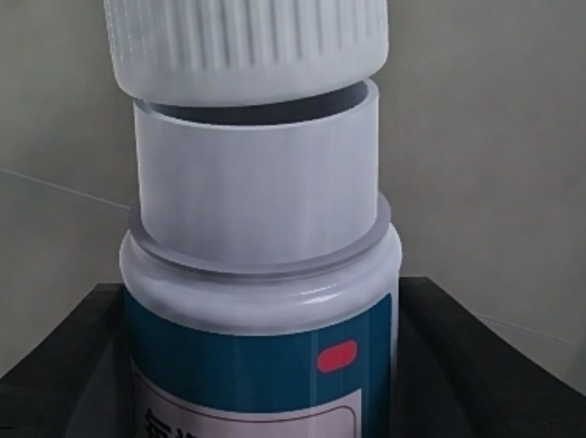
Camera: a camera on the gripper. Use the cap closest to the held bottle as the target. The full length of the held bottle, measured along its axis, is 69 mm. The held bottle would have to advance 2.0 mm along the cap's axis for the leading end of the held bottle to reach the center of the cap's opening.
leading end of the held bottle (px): (255, 89)
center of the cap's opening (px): (251, 64)
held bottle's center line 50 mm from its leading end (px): (265, 424)
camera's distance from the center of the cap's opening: 10.7 cm
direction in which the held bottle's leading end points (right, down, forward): [-0.03, -0.97, -0.25]
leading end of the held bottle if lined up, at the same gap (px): (253, 78)
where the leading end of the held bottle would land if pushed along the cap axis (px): (254, 74)
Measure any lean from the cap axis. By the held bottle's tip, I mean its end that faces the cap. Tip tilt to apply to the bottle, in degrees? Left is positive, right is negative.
+4°
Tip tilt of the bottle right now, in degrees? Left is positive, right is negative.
-4°
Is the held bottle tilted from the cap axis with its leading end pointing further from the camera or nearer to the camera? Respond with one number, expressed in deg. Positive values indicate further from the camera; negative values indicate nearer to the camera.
1
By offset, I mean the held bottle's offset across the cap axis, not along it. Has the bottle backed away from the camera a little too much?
No
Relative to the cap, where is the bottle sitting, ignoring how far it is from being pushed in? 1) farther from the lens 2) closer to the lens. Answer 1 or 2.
2
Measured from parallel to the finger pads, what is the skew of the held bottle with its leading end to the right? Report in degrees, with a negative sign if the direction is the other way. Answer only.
-1
